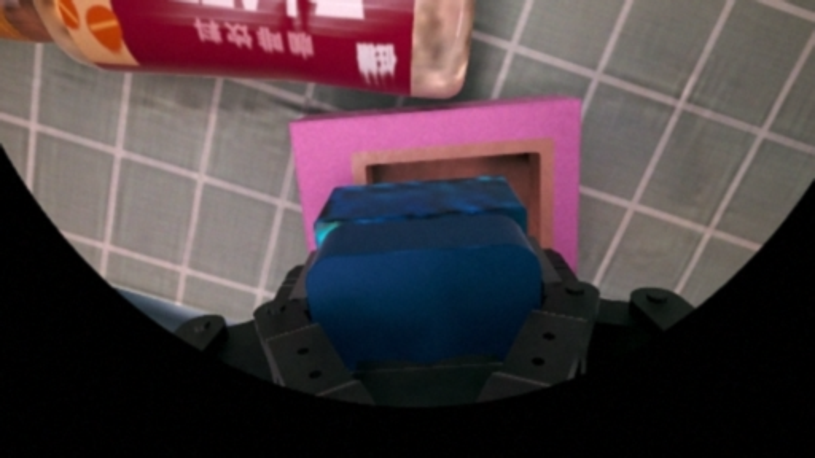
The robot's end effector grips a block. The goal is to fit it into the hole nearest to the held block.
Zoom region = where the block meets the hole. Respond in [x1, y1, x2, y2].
[230, 38, 650, 458]
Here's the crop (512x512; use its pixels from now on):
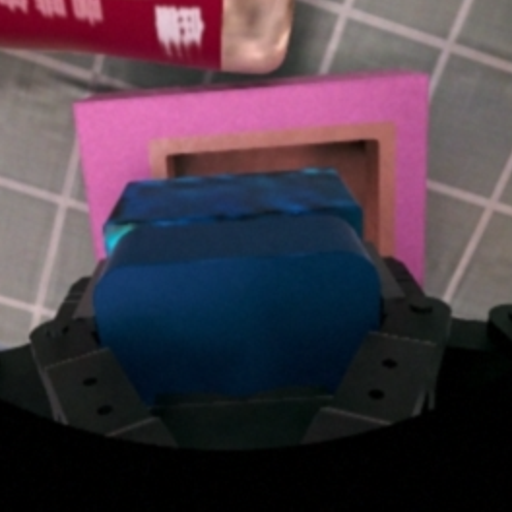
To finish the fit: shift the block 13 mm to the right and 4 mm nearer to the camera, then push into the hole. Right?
No. Swing the block's rear end 3° nearer to the camera, pivoting on its leading end. Then make that move, and push it straight in.
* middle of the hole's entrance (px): x=276, y=247
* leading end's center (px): x=236, y=269
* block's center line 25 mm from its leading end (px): x=238, y=306
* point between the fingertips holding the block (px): x=237, y=281
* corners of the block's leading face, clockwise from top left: x=125, y=181, x=335, y=166, x=336, y=349, x=149, y=360
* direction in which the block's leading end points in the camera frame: [0.01, -0.35, 0.94]
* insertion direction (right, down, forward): [0.03, -0.31, 0.95]
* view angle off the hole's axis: 20°
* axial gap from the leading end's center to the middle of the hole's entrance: 7 mm
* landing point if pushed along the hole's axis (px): x=236, y=262
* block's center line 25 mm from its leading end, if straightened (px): x=236, y=303
